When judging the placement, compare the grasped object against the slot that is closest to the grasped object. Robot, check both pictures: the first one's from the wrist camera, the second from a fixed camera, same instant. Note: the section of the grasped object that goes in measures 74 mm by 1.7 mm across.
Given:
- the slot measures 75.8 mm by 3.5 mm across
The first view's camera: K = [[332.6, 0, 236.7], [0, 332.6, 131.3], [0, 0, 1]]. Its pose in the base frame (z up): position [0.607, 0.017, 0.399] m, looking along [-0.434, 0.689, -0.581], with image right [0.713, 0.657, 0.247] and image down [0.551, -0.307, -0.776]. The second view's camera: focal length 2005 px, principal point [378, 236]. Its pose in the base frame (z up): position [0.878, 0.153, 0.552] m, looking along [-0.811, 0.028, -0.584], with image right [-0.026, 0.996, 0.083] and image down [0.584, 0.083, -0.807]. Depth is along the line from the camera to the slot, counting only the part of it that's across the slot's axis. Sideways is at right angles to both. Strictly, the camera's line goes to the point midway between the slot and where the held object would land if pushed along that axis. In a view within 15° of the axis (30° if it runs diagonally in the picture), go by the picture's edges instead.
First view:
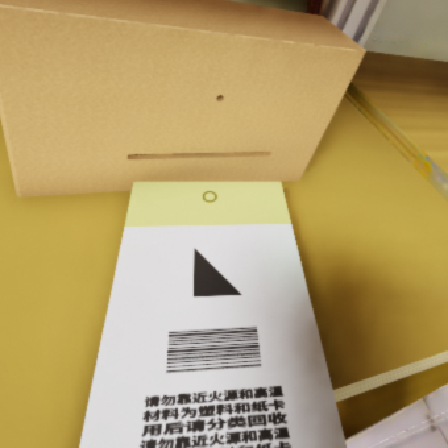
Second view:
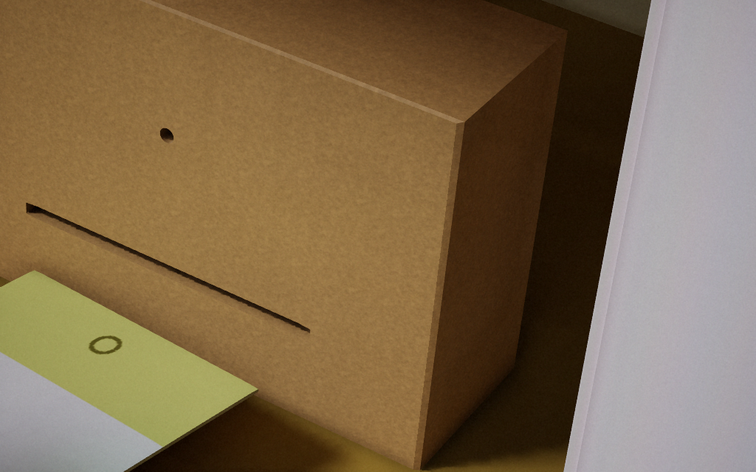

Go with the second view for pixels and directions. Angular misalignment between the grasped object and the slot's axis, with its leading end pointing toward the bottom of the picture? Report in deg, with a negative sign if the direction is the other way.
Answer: 8
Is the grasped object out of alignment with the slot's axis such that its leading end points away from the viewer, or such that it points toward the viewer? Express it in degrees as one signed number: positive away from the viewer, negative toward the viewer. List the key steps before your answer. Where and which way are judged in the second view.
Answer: If it were straight, the grasped object would be seen about 51° from end-on
It's seen about 60° from end-on
Its rear end leans 60 - 51 = 9° away from the viewer, so its leading end points toward the viewer
Answer: -9
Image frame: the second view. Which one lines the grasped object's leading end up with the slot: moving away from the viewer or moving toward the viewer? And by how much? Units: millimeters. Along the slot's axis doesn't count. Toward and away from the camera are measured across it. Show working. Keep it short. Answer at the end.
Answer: The second view: leading end at [140, 327], slot at [163, 269]
The first view: leading end at [209, 182], slot at [205, 155]
Let g be the gap along the axis, d the offset away from the second view's camera, and s the offset downward in the second view
s ≈ 6.6 mm
In the second view it looks 11.7 mm out along the axis: 0.76 g + 0.65 d - 0.01 s = 11.7
In the first view it looks -2.4 mm across the axis (right is positive): -0.87 d + 0.48 s = -2.4
Solving: g = 10.0 mm, d = 6.4 mm
Answer: 6.4 mm toward
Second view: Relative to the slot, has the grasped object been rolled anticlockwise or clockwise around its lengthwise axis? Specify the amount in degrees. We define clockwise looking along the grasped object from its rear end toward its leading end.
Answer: 9° anticlockwise
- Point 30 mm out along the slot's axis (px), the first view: [220, 201]
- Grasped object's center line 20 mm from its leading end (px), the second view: [68, 369]
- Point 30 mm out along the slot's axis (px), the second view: [77, 338]
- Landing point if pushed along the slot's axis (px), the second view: [167, 304]
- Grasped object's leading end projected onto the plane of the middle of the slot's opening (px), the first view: [204, 167]
